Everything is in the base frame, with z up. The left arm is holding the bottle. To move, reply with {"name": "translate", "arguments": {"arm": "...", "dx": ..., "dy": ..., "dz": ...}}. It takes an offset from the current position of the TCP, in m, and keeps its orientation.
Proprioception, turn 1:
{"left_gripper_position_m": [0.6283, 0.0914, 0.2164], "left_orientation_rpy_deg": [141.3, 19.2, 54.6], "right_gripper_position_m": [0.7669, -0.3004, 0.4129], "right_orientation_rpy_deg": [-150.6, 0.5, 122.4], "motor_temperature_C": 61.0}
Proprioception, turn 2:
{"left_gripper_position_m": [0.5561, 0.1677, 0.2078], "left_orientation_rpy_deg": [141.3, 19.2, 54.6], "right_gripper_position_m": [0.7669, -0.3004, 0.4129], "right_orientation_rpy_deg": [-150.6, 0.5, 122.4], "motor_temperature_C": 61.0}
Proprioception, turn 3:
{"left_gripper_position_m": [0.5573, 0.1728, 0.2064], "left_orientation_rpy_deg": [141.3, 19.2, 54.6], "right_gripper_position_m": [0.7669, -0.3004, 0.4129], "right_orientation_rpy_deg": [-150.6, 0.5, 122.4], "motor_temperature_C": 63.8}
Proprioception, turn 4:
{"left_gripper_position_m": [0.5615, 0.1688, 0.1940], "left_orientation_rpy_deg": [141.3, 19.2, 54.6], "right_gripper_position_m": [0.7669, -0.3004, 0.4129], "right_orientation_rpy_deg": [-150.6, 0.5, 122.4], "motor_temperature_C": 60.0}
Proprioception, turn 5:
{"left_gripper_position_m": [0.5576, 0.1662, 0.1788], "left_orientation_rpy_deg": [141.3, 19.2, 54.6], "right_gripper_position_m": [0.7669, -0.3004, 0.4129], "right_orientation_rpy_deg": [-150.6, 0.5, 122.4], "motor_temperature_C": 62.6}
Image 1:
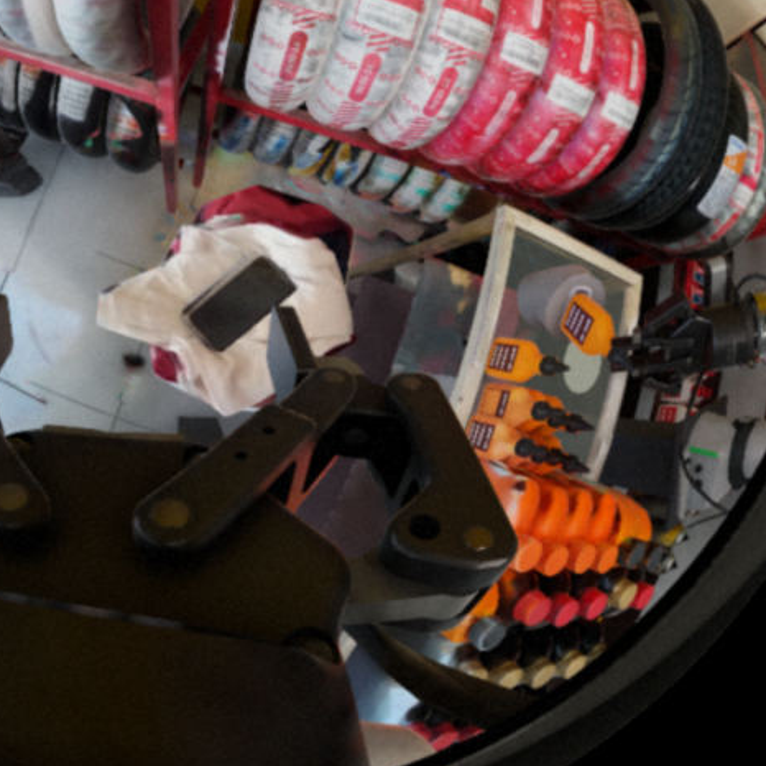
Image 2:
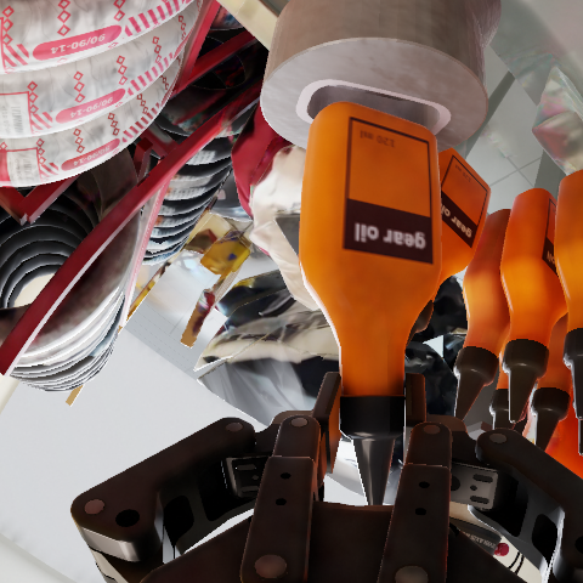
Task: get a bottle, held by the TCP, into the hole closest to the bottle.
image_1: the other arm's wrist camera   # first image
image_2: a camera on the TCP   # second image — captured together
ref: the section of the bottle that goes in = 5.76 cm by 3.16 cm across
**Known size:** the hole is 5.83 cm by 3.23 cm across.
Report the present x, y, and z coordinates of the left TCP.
[0.5576, 0.1662, 0.1788]
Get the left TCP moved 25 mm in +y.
{"name": "translate", "arguments": {"arm": "left", "dx": 0.0000, "dy": 0.0250, "dz": 0.0000}}
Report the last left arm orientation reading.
[141.3, 19.2, 54.6]
